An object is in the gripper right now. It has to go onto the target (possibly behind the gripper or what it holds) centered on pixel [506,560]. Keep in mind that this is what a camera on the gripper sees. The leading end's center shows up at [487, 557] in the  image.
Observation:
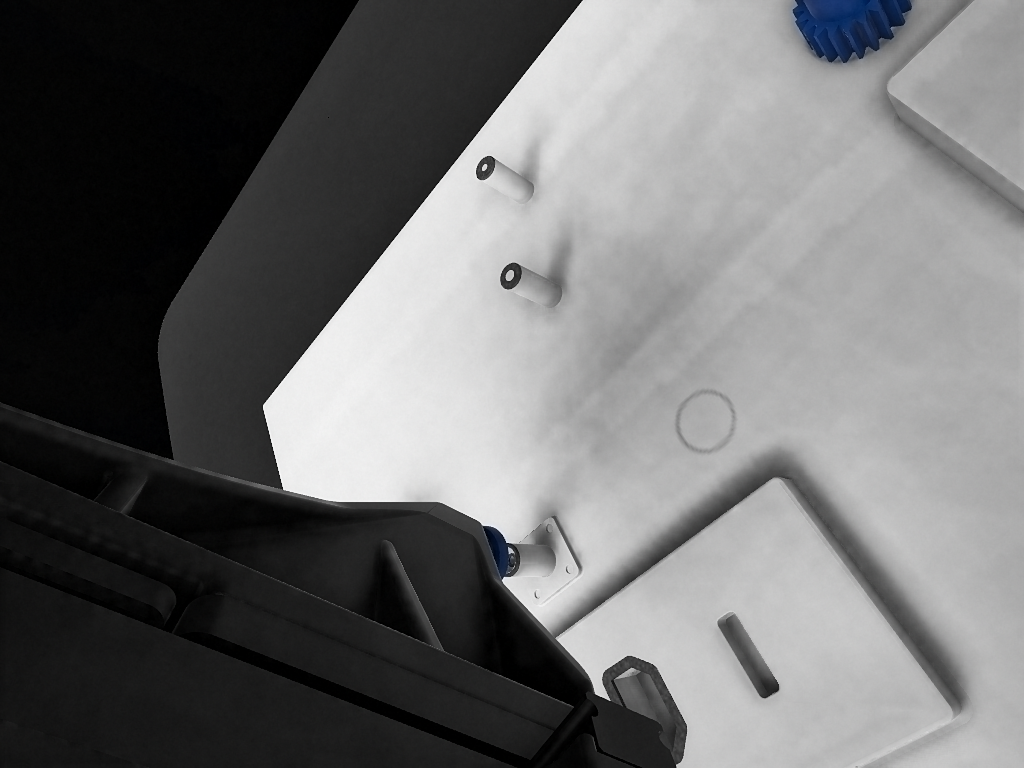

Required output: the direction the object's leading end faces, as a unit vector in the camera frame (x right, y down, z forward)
[0.66, 0.21, 0.72]
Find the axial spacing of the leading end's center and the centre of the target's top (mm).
11.9 mm
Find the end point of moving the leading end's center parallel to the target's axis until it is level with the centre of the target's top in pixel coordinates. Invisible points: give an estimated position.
[519, 558]
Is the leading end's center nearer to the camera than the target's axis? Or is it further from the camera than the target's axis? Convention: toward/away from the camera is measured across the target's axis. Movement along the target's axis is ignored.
Nearer
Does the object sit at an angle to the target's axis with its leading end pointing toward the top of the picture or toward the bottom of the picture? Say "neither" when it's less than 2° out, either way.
neither
